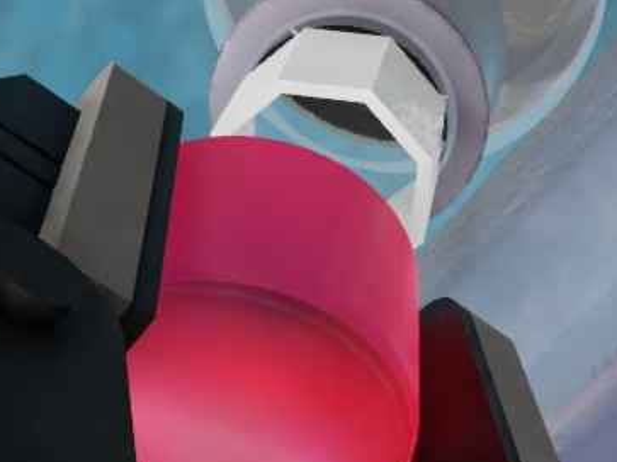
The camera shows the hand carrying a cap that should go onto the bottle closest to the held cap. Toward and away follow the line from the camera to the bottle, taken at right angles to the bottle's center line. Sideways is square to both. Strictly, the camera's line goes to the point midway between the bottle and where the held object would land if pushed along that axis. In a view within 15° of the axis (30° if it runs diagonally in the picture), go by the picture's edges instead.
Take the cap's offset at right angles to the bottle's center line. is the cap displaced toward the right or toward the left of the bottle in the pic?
toward the left
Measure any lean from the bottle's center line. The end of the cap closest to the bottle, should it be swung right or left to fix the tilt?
It should be swung right.
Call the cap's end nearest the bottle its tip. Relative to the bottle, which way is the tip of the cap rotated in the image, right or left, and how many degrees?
Left, 8.4 degrees
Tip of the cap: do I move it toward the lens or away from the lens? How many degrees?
Away from the lens, 4.9°
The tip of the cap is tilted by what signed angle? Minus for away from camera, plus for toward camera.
+4.9°
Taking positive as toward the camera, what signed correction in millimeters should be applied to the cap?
-1 mm
